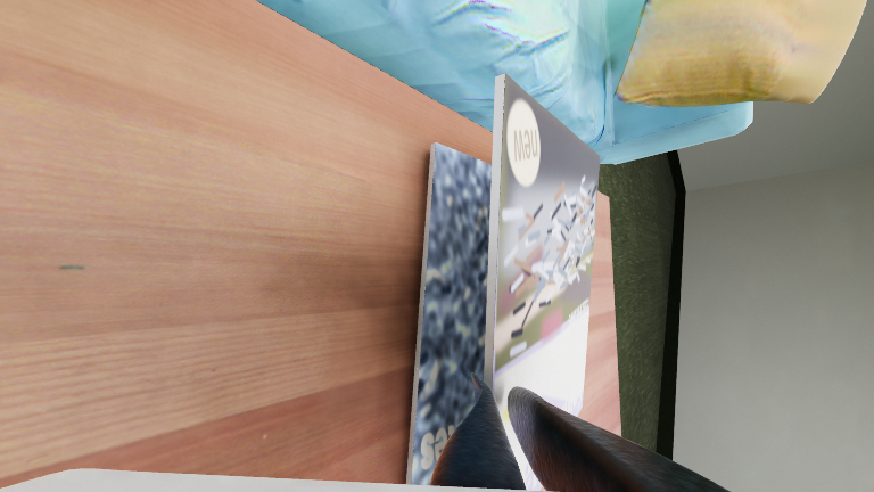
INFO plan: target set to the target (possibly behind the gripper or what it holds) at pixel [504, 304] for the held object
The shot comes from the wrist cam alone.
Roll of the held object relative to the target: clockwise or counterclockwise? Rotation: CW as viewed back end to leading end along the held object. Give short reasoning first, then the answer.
Across its leading end, its midline runs from (543, 467) to (564, 131)
Matched to the target, that would run from (533, 485) to (572, 141)
So it's rolled about 10° counterclockwise
=> counterclockwise
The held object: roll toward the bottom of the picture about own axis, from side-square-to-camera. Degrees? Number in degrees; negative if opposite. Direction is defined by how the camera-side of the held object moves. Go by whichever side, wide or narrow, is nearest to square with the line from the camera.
18
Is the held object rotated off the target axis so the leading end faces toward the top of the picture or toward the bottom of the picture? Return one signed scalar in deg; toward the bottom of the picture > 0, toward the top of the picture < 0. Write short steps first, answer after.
Leading end at (553, 310)
10 mm back along its center line: (567, 313)
If it were straight, that would be at (566, 312)
The difference has a component of 1.6 px toward the bottom of the picture
At about 1.4 px/mm, that's 1.6 / 1.4 = 1.1 mm
Its back end leans asin(1.1 / 10) = 6° that way, so its leading end points toward the top of the picture
=> -6
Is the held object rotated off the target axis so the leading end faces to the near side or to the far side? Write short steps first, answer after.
If it were straight, the held object would be seen about 65° from end-on
It's seen about 74° from end-on
Its back end leans 74 - 65 = 9° to the far side, so its leading end points to the near side
=> near side
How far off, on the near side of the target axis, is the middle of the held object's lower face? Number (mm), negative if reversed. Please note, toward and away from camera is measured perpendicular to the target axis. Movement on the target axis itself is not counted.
20.0
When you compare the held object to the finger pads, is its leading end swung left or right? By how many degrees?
Can't tell exactly from this view: probably between 82° left and 42° left. A closer look or another angle would help.
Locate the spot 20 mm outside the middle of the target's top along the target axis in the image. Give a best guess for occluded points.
(523, 306)
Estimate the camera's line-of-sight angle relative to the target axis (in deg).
56
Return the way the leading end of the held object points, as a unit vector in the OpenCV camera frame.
[-0.75, -0.08, 0.65]
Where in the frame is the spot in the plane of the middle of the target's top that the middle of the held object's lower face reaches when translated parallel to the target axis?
(491, 303)
